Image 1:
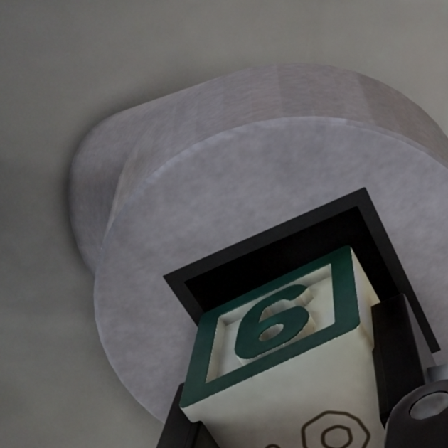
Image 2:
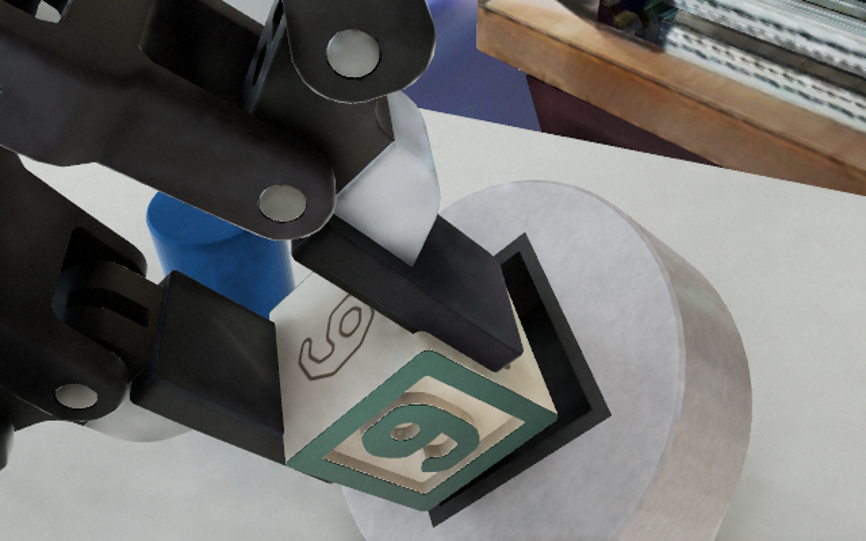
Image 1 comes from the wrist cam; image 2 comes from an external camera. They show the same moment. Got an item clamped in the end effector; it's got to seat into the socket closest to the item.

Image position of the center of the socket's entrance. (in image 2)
[480, 375]
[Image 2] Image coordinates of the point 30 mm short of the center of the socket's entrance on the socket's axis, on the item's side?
[362, 331]
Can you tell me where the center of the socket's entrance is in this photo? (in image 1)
[310, 315]
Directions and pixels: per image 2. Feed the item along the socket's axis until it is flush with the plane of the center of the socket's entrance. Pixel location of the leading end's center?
[480, 397]
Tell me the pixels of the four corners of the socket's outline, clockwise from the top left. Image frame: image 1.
[182, 281], [357, 205], [424, 345], [270, 410]
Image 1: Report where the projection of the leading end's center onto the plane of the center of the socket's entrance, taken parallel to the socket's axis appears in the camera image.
[312, 332]
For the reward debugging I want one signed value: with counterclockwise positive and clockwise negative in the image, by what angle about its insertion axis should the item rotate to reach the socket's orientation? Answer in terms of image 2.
-2°
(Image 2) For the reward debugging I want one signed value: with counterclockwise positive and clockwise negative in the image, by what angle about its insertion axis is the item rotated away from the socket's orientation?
2°
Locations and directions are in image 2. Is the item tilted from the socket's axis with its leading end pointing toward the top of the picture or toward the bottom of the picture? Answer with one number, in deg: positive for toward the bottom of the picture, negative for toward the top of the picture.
+5
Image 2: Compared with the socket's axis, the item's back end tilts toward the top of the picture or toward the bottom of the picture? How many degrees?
up, 5 degrees
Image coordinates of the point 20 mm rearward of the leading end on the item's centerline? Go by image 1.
[316, 405]
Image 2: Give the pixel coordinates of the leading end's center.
[467, 392]
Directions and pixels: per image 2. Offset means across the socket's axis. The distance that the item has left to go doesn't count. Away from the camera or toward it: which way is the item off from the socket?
toward
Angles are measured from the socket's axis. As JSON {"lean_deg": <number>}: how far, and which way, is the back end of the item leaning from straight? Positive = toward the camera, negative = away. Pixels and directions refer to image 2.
{"lean_deg": -6}
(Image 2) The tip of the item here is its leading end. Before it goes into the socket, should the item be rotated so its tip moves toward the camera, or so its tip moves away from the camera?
It should be rotated so its tip moves away from the camera.
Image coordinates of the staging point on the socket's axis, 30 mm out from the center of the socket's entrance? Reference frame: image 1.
[325, 423]
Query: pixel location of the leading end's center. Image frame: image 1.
[313, 345]
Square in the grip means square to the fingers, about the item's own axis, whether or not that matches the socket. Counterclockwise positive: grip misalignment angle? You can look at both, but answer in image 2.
+2°
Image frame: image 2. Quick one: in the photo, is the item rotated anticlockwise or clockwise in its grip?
It's rotated anticlockwise in its grip.
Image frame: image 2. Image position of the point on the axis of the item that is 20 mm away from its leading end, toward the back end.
[384, 352]
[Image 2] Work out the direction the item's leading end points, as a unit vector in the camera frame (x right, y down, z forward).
[0.68, 0.41, 0.62]
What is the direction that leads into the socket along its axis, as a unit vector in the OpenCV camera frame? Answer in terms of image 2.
[0.64, 0.31, 0.70]
